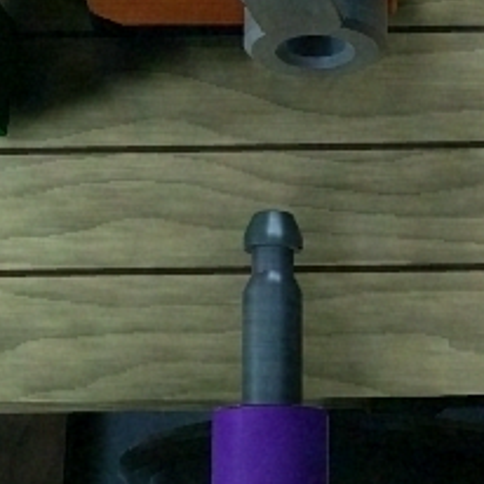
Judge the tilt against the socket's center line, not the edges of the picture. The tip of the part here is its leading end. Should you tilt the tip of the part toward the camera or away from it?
away

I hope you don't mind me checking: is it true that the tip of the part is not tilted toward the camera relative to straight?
No

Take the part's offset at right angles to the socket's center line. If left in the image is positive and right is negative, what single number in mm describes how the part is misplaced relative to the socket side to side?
+4 mm

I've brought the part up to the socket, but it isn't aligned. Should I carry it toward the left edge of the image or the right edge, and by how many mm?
The right edge, 4 mm
